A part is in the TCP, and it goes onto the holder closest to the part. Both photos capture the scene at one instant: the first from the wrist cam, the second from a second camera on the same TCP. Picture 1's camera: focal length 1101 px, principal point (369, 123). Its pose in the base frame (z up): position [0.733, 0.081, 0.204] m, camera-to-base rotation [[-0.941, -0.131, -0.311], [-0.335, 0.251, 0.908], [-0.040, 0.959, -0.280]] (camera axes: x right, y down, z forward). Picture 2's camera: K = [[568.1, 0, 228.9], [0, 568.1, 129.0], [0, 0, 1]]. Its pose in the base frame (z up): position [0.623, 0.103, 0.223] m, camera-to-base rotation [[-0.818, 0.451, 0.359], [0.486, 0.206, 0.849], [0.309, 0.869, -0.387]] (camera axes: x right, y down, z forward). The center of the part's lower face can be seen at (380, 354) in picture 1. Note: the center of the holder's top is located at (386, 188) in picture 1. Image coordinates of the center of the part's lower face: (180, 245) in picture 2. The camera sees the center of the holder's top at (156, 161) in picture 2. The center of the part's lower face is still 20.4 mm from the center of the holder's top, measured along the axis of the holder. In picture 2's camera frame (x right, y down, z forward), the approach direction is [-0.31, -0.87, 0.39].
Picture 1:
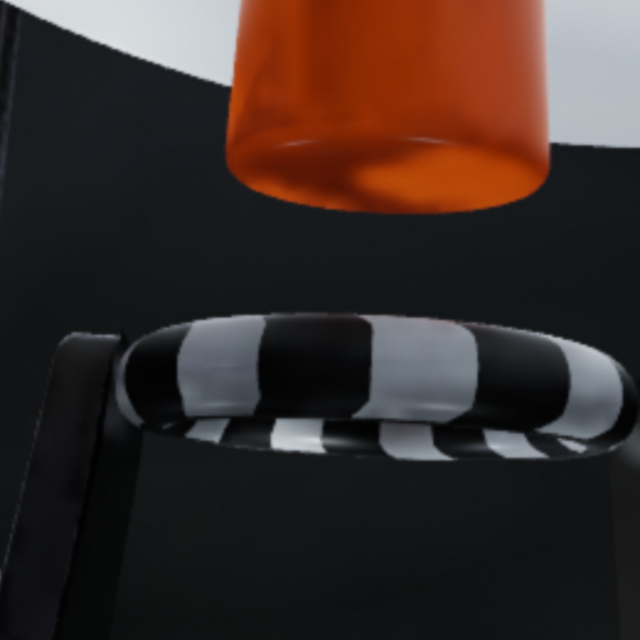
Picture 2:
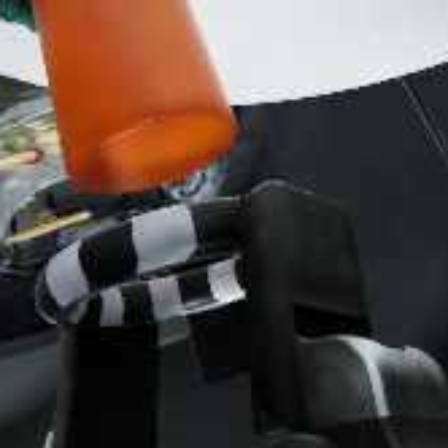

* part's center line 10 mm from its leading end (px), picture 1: (375, 440)
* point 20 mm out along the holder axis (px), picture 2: (180, 243)
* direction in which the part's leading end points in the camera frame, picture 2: [-0.24, -0.87, 0.43]
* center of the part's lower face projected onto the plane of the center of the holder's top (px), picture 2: (156, 161)
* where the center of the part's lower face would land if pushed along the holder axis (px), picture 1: (386, 188)
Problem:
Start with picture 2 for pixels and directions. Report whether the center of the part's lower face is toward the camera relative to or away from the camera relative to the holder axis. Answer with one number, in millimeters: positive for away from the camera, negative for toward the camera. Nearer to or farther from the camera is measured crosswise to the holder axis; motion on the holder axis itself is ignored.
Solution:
-0.1
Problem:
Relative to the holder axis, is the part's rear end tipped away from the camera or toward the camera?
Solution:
toward
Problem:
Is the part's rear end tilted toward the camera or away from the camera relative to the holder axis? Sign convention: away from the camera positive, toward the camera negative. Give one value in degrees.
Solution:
-2
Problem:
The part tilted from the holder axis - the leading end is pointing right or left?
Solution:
right
